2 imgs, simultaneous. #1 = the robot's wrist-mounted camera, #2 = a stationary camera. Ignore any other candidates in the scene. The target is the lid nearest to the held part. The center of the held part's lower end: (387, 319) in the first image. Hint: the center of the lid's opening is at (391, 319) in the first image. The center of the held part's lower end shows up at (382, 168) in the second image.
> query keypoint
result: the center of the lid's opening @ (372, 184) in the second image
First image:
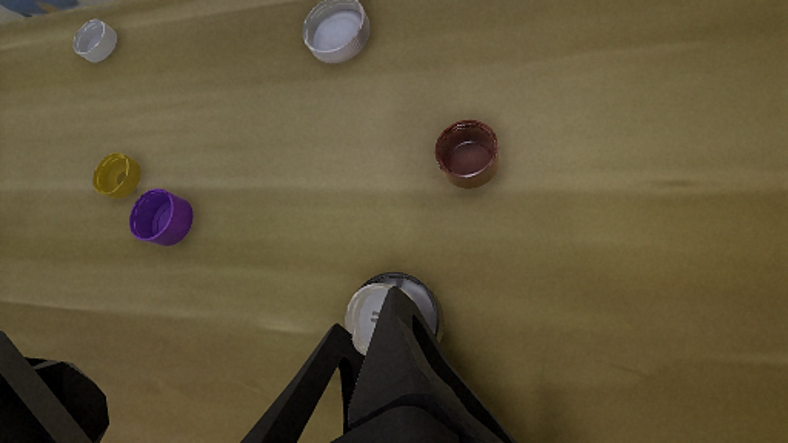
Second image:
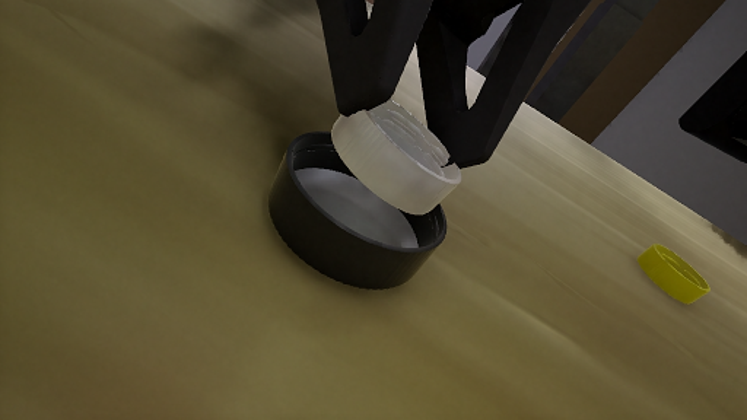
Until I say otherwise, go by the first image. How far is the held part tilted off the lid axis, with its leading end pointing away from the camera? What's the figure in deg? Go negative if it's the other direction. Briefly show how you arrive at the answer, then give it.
Leading end at (387, 319)
10 mm back along its center line: (376, 320)
If it were straight, that would be at (380, 318)
The difference has a component of 3.5 px away from the camera
At about 2.28 px/mm, that's 3.5 / 2.28 = 1.5 mm
Its back end leans asin(1.5 / 10) = 9° that way, so its leading end points toward the camera
Answer: -9

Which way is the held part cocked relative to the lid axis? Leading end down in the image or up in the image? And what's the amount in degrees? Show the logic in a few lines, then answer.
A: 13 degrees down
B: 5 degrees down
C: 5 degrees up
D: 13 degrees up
Leading end at (387, 319)
10 mm back along its center line: (376, 320)
If it were straight, that would be at (380, 318)
The difference has a component of 2.3 px down in the image
At about 2.48 px/mm, that's 2.3 / 2.48 = 0.9 mm
Its back end leans asin(0.9 / 10) = 5° that way, so its leading end points up in the image
Answer: C

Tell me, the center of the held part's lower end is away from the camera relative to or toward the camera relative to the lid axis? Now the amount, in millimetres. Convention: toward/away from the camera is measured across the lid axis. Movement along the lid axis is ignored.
0.0 mm
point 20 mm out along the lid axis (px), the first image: (376, 317)
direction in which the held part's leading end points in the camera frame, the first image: [0.45, 0.19, 0.87]
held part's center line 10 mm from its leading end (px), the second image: (410, 137)
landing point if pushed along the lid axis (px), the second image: (372, 184)
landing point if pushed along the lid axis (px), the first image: (391, 320)
